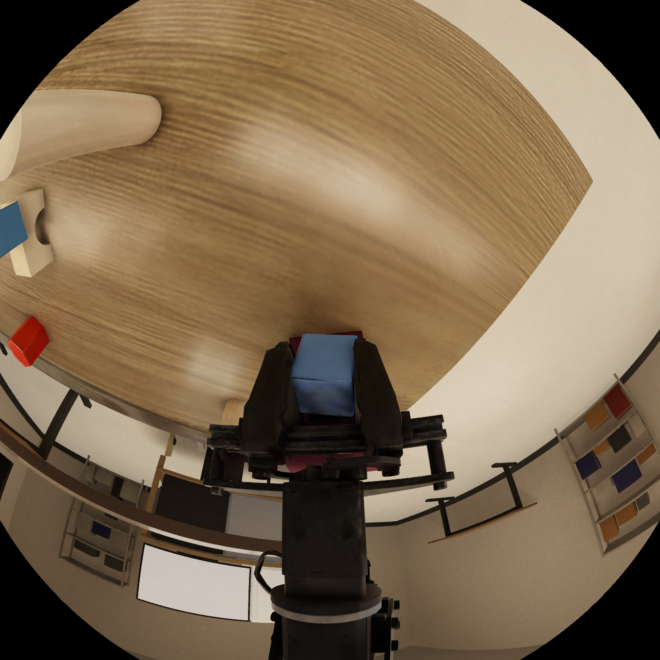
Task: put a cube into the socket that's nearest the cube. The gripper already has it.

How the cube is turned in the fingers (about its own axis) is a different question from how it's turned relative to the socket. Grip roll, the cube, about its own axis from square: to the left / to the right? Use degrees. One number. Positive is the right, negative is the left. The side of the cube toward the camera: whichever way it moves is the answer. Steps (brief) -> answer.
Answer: Across its leading end, its midline runs from (305, 391) to (356, 394)
Square in the fingers, that would run from (305, 394) to (356, 390)
So it's rolled about 10° to the left
So: -10
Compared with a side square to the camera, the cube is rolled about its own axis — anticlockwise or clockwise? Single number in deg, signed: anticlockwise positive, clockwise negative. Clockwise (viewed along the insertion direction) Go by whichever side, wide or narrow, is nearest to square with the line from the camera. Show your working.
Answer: Across its leading end, its midline runs from (305, 391) to (356, 394)
Square to the camera, that would run from (305, 397) to (356, 388)
So it's rolled about 17° clockwise
So: -17
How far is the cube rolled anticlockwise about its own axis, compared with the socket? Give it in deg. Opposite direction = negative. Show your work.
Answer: Across its leading end, its midline runs from (305, 391) to (356, 394)
Matched to the socket, that would run from (305, 395) to (356, 390)
So it's rolled about 12° clockwise
So: -12
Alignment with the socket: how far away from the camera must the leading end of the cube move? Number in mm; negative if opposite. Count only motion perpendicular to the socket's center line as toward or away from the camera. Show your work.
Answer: Leading end at (330, 392), socket at (330, 396)
Gap along the axis ≈ 3.5 mm
Pushed straight in, it lands at (331, 396)
Its miss has a component of 0.1 px further from the camera
Scale that way ≈ 1.44 px/mm
Offset = 0.1 / 1.44 = 0.1 mm
So: -0.1
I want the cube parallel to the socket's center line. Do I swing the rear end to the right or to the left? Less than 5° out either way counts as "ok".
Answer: ok
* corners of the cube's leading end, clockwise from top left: (311, 371), (358, 373), (353, 417), (299, 413)
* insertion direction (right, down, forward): [0.09, 0.77, 0.63]
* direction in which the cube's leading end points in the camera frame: [0.10, 0.76, 0.64]
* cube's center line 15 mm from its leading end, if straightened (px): (327, 374)
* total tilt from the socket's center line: 1°
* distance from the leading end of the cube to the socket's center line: 0.5 mm
